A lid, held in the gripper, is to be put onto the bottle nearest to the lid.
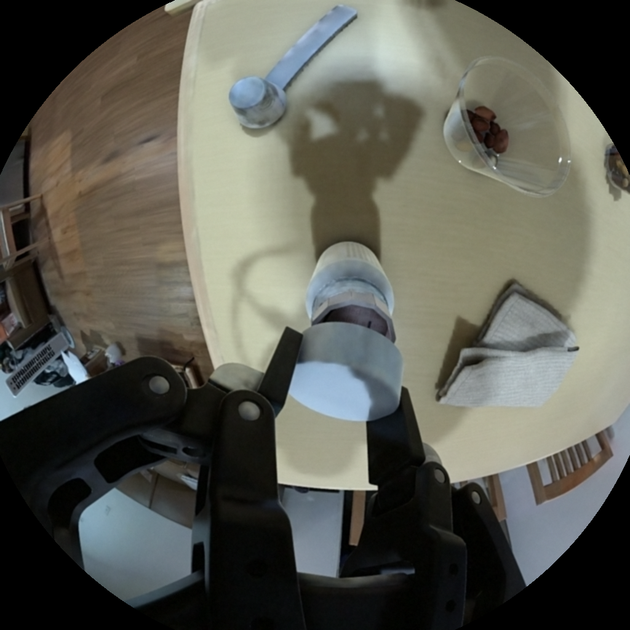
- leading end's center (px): (348, 360)
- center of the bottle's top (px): (352, 340)
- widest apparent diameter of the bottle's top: 88 px
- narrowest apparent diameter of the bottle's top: 73 px
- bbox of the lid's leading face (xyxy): [295, 321, 403, 388]
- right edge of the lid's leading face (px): (403, 368)
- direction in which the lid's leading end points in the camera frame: [0.30, -0.68, 0.67]
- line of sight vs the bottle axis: 34 deg
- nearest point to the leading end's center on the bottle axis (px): (353, 356)
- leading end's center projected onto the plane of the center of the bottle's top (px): (348, 344)
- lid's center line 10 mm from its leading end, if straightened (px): (348, 377)
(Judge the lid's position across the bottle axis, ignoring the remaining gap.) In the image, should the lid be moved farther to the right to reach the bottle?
Yes
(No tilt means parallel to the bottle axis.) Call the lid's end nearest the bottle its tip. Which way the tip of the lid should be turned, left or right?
It should be turned to the left.
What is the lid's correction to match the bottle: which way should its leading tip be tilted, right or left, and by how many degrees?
Left, 13 degrees
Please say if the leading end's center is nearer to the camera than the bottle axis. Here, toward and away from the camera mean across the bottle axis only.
no
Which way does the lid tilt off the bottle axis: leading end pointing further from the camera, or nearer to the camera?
nearer
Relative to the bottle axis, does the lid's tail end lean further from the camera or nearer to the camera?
further
